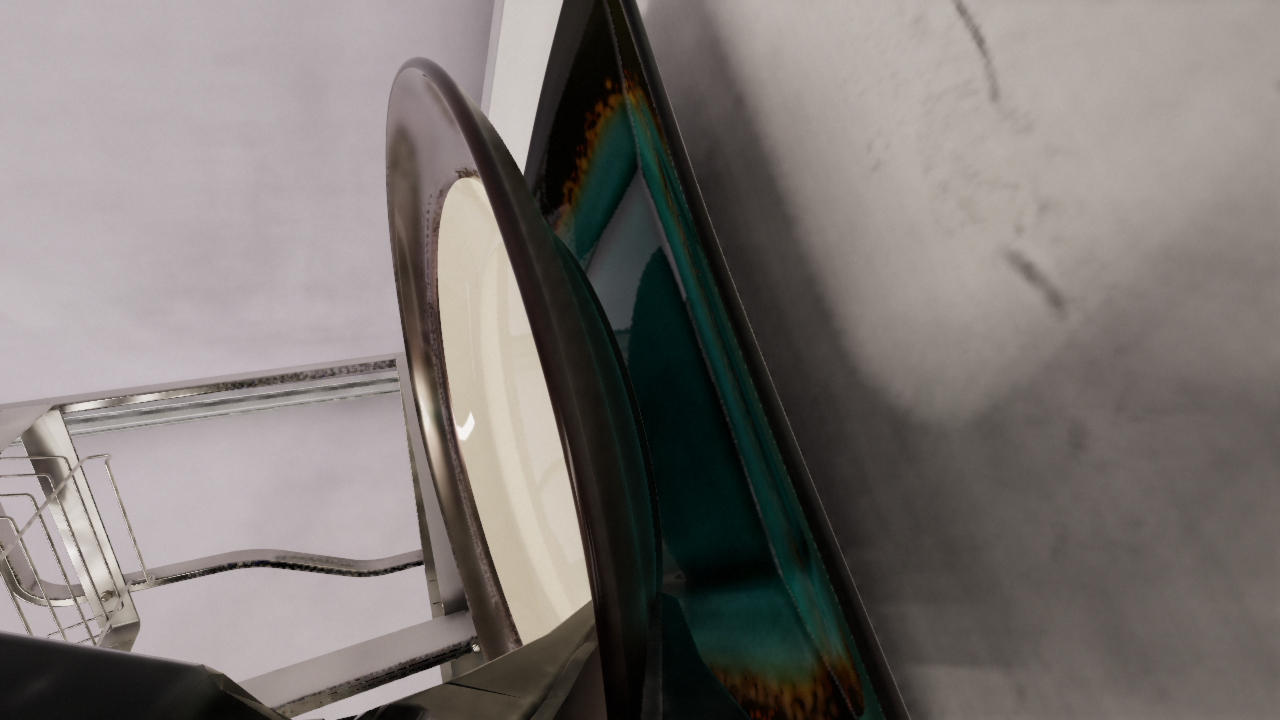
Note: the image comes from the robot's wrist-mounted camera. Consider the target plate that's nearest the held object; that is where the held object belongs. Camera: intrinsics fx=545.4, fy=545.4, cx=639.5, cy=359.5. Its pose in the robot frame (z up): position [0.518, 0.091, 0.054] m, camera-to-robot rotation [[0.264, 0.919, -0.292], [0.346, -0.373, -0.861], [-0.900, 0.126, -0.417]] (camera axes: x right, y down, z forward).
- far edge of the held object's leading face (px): x=508, y=448
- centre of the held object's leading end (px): x=552, y=439

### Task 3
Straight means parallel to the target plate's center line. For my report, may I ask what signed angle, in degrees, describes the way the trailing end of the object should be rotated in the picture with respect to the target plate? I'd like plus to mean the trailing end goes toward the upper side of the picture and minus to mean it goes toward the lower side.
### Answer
+4°

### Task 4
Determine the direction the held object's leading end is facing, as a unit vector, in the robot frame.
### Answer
[-0.07, -0.02, -1.00]
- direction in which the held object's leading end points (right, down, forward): [0.87, -0.18, 0.45]

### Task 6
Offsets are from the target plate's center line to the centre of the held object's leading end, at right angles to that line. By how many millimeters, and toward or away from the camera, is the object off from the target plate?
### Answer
2 mm away from the camera.

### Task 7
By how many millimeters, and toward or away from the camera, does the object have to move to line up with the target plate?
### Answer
2 mm toward the camera.
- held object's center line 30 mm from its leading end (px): x=463, y=462

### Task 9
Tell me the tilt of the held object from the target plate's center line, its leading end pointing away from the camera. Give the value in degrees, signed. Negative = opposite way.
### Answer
2

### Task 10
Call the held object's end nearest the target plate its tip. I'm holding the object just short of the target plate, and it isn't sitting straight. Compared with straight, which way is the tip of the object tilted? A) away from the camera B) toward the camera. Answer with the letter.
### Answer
A
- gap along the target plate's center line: 14 mm

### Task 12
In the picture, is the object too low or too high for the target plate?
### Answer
It's too high in the picture.

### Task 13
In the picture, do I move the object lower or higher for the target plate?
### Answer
Move it lower in the picture.
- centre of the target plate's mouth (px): x=594, y=434

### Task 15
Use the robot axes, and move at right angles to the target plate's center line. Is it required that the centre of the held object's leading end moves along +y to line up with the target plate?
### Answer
yes
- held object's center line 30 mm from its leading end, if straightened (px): x=461, y=456
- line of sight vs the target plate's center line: 71°
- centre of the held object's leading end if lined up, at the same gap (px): x=554, y=442

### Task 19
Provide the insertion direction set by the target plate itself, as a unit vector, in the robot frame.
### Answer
[0.00, 0.00, -1.00]
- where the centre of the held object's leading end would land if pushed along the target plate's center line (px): x=592, y=431
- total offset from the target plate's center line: 2 mm
